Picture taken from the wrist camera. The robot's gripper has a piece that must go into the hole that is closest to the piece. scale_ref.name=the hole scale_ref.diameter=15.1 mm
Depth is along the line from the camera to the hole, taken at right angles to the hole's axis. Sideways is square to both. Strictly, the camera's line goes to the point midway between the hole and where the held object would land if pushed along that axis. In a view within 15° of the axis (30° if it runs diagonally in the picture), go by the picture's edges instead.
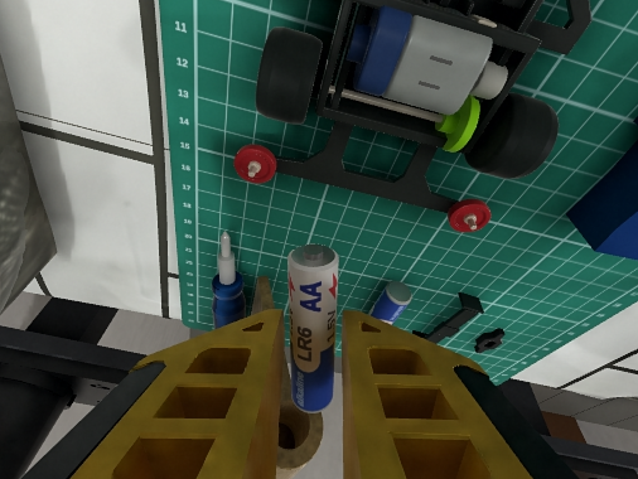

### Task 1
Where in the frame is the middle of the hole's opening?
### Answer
(289, 423)
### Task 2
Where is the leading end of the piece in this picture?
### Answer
(312, 394)
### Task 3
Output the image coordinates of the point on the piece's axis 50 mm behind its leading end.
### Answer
(313, 252)
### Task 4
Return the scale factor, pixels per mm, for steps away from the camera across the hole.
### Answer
3.1
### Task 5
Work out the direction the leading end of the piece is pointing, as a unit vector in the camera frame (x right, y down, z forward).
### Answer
[-0.01, 0.93, 0.36]
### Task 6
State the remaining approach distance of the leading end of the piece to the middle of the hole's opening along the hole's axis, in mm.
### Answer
31 mm
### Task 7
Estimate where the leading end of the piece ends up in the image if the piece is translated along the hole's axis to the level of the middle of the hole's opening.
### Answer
(294, 423)
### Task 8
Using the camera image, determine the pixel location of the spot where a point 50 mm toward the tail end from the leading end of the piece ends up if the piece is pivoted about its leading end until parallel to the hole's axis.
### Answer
(365, 311)
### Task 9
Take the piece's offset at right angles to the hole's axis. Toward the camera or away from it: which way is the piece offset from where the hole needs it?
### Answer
Away
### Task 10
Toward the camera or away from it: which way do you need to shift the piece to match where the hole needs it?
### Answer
Toward
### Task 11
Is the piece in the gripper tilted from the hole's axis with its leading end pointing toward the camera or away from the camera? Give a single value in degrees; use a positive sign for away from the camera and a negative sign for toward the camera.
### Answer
-11
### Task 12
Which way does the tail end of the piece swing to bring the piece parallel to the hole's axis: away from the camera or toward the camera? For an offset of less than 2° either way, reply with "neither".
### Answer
toward
